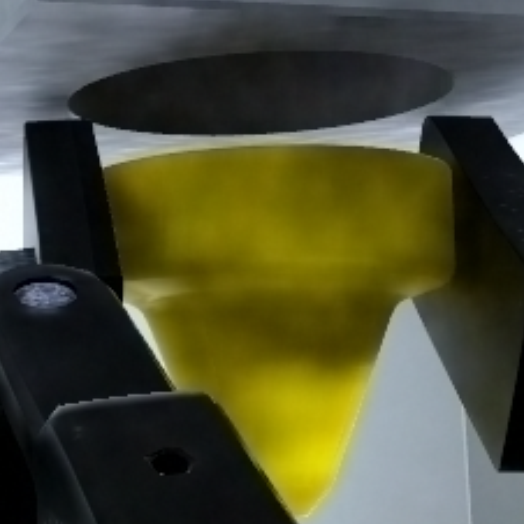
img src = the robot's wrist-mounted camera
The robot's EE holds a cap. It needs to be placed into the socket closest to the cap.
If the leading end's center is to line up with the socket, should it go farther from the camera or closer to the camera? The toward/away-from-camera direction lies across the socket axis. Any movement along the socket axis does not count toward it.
Closer
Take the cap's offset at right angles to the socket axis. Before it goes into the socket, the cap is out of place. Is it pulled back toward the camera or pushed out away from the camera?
Pushed out
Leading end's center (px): (263, 177)
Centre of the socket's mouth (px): (257, 98)
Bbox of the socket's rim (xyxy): [68, 50, 454, 135]
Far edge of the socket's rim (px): (259, 134)
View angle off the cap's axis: 80.5°
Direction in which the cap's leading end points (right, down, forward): [-0.01, -0.99, 0.13]
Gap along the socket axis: 8.2 mm
